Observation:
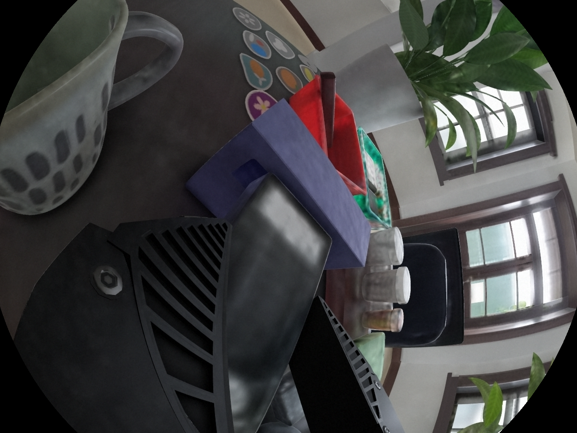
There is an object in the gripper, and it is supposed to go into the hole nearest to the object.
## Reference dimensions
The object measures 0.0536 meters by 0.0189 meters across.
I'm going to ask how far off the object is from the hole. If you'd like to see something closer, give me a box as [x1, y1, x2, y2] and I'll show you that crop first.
[140, 90, 480, 430]
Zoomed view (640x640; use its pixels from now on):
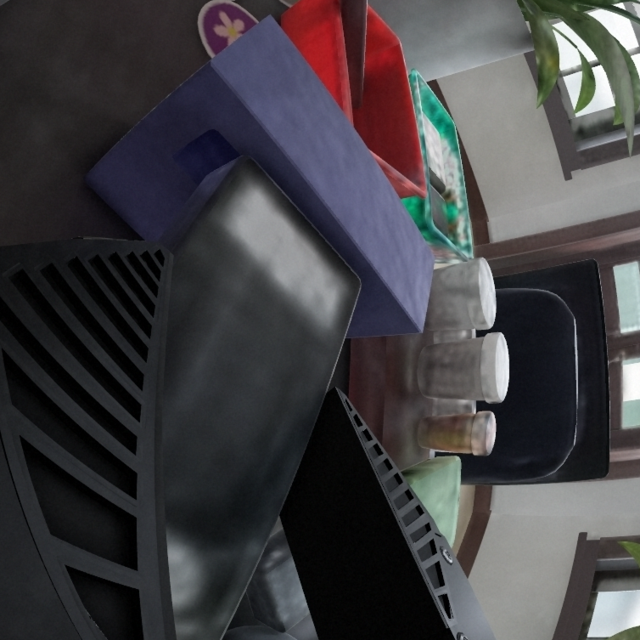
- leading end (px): (290, 227)
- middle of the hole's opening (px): (260, 215)
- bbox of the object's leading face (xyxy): [213, 154, 357, 286]
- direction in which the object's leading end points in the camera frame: [0.36, -0.71, 0.60]
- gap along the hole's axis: 1.8 mm
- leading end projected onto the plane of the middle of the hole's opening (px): (292, 223)
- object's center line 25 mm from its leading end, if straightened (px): (256, 298)
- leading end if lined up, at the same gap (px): (258, 219)

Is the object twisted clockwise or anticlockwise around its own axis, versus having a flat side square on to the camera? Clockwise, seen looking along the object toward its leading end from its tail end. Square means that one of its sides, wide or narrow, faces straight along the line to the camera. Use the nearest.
clockwise

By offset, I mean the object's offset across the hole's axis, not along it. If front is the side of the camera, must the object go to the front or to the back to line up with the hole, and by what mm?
To the back, 3.4 mm.
